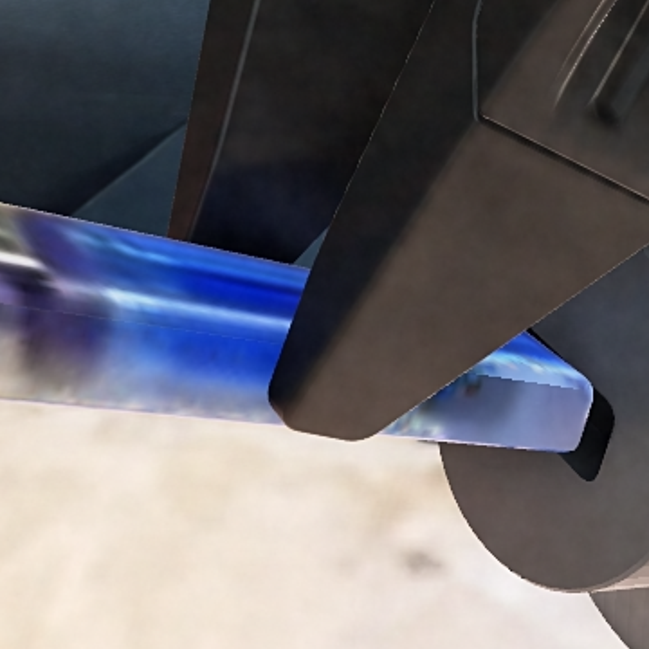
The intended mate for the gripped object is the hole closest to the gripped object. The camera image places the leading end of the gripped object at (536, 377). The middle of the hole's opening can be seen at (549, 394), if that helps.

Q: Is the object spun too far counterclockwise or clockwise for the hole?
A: Counterclockwise
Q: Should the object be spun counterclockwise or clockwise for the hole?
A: Clockwise
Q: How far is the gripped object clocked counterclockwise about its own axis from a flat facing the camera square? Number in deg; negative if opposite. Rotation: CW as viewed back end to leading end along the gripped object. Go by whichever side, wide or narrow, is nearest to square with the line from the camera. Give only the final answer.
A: -24
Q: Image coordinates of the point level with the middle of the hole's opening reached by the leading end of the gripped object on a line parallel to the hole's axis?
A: (548, 378)
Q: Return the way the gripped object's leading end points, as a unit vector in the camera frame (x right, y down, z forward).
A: [0.76, 0.24, 0.61]
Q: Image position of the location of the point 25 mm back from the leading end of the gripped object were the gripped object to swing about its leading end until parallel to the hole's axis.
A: (372, 366)
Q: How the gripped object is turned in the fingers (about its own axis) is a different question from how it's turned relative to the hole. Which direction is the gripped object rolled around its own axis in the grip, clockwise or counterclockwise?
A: Counterclockwise
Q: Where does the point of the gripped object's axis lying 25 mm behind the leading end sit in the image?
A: (382, 352)
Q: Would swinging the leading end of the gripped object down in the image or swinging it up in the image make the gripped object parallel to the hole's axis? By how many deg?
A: 3° up
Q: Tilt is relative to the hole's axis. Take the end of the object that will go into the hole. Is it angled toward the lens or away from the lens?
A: Away from the lens
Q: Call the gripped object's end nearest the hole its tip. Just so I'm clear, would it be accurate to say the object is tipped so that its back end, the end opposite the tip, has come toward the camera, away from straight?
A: Yes
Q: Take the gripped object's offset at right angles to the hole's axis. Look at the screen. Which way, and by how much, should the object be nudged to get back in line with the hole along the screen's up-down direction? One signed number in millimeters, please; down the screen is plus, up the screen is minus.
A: +2.0 mm
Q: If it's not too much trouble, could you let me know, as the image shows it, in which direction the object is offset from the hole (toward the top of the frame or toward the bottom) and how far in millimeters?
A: Toward the top of the frame, 2.0 mm
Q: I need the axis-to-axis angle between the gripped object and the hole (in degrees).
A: 5
